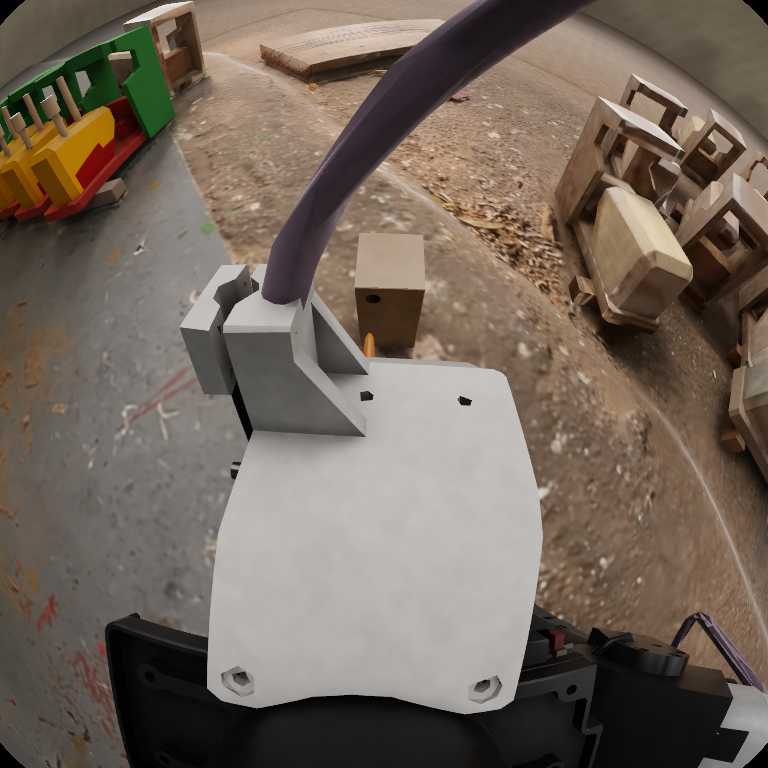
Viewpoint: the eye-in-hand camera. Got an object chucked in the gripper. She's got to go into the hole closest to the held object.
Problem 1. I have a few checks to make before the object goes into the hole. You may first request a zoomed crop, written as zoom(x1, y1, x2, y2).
zoom(310, 290, 410, 390)
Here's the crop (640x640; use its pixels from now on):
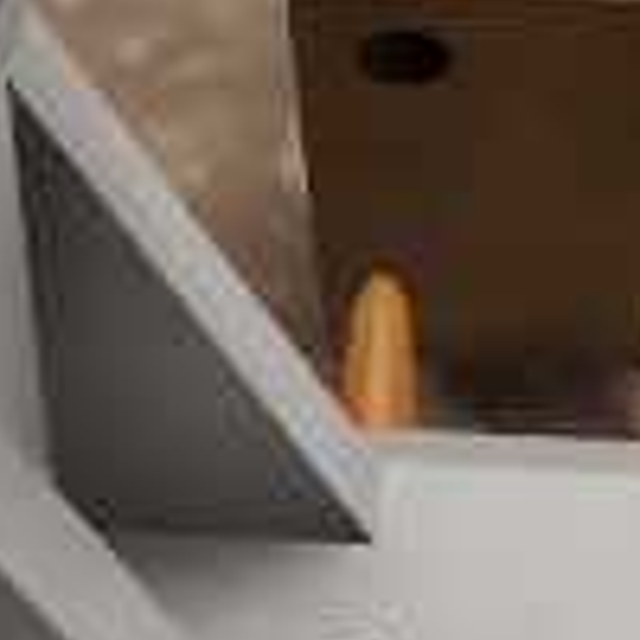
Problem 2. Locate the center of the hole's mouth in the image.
(403, 58)
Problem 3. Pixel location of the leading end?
(382, 283)
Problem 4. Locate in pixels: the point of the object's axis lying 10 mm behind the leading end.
(378, 384)
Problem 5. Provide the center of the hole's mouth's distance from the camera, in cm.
20.3 cm
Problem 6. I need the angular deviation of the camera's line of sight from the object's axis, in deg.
55 degrees
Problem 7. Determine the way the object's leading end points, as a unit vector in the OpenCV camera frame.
[0.01, -0.89, 0.46]
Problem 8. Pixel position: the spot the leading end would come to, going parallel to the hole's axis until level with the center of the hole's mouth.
(394, 71)
